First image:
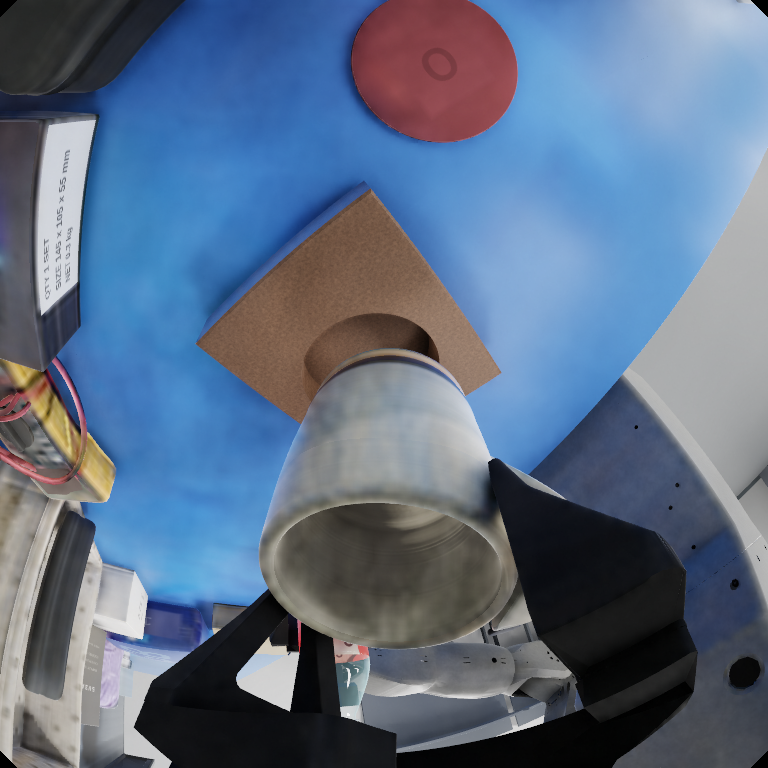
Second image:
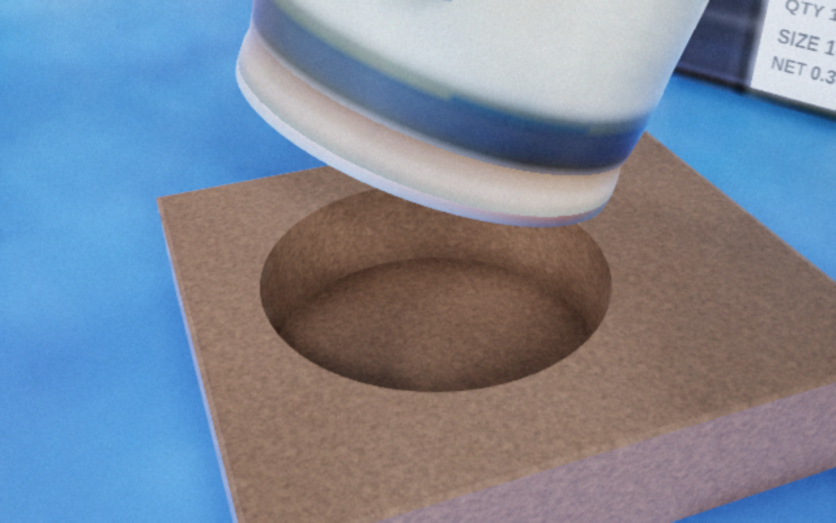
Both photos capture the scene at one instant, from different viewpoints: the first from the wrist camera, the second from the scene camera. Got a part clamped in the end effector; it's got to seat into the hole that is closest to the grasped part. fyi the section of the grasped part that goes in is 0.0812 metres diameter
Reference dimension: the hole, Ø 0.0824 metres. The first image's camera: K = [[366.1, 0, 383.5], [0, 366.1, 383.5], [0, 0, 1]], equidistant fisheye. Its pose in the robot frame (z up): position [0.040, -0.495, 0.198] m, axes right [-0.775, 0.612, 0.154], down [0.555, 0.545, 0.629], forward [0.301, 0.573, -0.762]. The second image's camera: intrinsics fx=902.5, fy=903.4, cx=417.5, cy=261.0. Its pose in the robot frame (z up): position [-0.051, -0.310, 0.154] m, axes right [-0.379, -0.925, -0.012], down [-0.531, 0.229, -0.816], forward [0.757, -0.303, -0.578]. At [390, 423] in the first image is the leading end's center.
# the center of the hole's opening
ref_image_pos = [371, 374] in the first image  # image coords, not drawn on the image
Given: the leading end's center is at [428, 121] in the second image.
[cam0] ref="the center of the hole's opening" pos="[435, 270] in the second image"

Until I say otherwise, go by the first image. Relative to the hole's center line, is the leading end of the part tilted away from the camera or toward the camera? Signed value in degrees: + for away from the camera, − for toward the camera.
19

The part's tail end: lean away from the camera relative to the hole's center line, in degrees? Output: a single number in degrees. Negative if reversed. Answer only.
-19

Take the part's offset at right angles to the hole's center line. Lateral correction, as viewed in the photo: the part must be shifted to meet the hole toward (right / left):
Left

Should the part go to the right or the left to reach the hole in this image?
The left

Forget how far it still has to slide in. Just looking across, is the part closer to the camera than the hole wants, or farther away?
farther away

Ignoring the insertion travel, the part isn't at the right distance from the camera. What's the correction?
Bring it closer to the camera.

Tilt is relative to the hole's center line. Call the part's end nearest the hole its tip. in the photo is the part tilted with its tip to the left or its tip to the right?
right

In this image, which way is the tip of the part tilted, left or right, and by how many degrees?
Right, 8 degrees
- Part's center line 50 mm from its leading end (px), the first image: [387, 484]
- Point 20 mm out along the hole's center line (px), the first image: [376, 397]
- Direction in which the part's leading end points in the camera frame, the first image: [0.03, -0.38, 0.93]
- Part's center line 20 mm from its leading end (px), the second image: [461, 30]
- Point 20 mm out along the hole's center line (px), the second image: [435, 198]
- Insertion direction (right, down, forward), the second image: [0.01, 0.82, 0.58]
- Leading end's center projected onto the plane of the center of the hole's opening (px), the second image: [429, 280]
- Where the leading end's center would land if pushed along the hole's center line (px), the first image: [378, 374]

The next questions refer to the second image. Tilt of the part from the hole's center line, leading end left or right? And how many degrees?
Left, 20°

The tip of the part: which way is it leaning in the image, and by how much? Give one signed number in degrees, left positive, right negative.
20°

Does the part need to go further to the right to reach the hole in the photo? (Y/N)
Y

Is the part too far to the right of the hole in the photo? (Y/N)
N
